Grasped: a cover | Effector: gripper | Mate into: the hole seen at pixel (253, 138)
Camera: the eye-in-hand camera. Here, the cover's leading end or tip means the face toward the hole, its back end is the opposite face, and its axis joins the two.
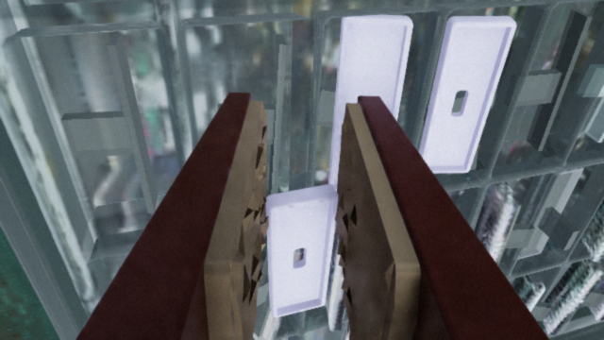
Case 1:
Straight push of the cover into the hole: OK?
No. Swing the cover's back end 3 degrees to the right and 6 degrees toward the viewer, pivoting on its leading end. Roll it 2 degrees clockwise, as seen from its back end. Shift the cover 21.8 mm toward the viewer. Then guide it straight in.
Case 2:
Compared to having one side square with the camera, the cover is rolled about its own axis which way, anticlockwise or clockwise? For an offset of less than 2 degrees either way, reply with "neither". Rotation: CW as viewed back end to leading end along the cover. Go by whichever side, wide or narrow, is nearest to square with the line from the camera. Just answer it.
clockwise
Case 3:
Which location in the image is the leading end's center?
(297,251)
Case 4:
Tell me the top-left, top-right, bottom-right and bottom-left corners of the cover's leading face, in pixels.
(264,193), (334,181), (321,293), (269,306)
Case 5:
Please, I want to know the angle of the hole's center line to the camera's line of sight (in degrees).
34
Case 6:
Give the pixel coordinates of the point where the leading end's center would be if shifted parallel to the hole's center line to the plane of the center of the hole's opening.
(284,218)
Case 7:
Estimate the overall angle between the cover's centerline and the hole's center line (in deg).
7
